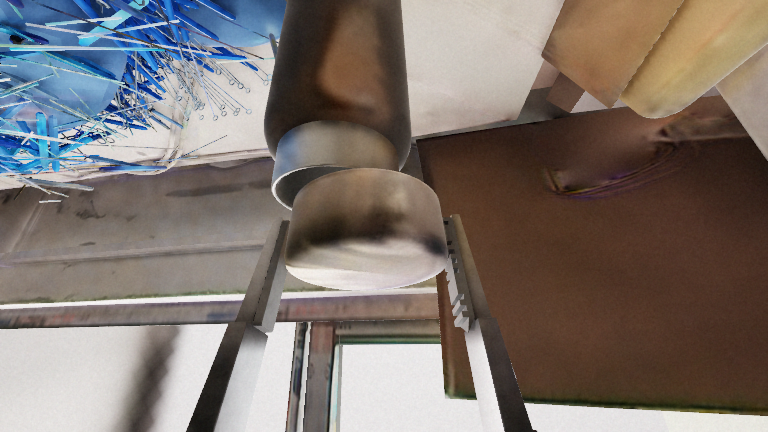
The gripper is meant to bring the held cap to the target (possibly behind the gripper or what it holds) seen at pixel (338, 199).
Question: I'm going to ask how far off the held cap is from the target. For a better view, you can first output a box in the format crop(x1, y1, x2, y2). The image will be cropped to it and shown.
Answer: crop(190, 20, 570, 400)
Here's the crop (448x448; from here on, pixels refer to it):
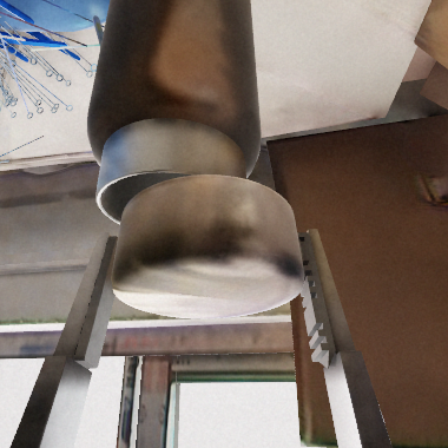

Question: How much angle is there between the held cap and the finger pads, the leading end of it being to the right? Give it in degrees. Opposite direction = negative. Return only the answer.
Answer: -1

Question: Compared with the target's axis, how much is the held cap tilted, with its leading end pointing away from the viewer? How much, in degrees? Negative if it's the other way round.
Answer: 8

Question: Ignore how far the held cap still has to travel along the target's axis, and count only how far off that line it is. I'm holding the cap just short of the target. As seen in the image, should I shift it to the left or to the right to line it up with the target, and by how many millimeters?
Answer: To the left, 14.3 mm

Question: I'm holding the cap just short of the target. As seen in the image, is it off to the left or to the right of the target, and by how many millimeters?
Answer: To the right, 14.3 mm

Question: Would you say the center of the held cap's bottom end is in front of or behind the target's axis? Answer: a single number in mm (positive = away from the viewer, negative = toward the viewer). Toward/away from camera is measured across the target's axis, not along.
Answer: 1.8
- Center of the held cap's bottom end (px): (209, 230)
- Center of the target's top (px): (174, 211)
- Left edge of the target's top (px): (97, 209)
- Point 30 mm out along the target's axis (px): (170, 285)
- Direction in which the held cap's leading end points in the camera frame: [-0.04, -0.86, 0.51]
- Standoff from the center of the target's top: 7.3 mm
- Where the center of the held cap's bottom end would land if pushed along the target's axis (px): (209, 214)
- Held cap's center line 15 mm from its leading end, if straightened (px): (209, 266)
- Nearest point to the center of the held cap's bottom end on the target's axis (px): (173, 228)
